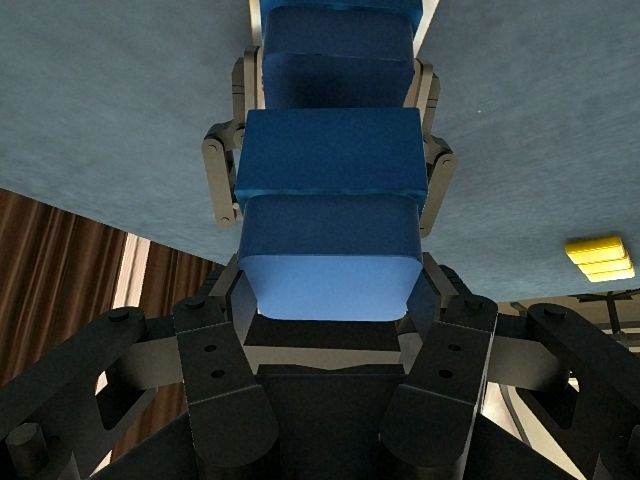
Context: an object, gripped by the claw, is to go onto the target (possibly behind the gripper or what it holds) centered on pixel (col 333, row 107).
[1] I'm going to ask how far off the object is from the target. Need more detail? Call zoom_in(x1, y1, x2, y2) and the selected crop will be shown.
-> zoom_in(140, 10, 520, 390)
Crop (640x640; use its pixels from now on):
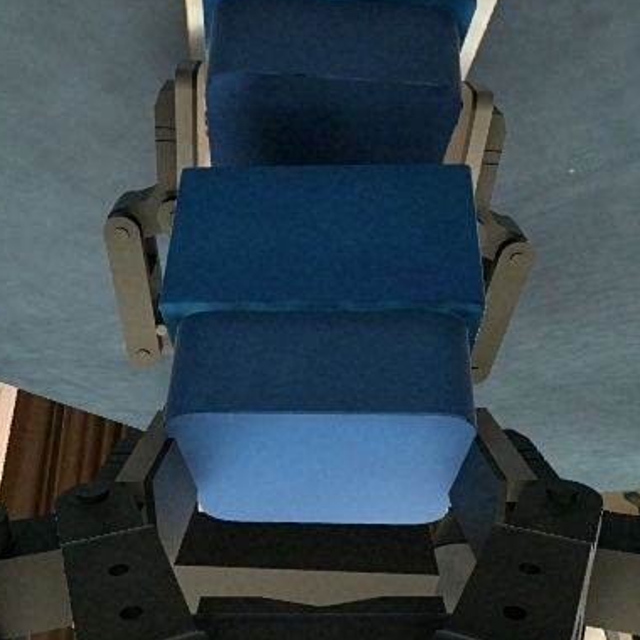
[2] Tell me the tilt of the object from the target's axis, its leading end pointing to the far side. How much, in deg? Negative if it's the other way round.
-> 9.3
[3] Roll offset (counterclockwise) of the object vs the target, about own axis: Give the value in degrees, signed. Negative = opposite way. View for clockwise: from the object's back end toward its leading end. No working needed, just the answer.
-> 6.3
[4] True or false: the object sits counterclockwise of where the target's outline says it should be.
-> True.
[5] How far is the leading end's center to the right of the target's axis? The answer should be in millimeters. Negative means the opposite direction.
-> 1
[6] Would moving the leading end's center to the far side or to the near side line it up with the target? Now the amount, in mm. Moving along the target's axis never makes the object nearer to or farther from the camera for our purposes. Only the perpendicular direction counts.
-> 9 mm to the near side
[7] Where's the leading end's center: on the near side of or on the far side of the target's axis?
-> Far side
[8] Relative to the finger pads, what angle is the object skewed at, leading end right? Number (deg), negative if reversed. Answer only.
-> 1.6
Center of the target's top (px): [325, 164]
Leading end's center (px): [326, 261]
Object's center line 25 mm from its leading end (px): [324, 342]
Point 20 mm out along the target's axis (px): [324, 231]
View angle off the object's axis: 50.2°
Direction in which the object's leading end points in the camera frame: [0.03, -0.87, 0.50]
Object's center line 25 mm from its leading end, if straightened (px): [324, 350]
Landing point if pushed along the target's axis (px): [327, 186]
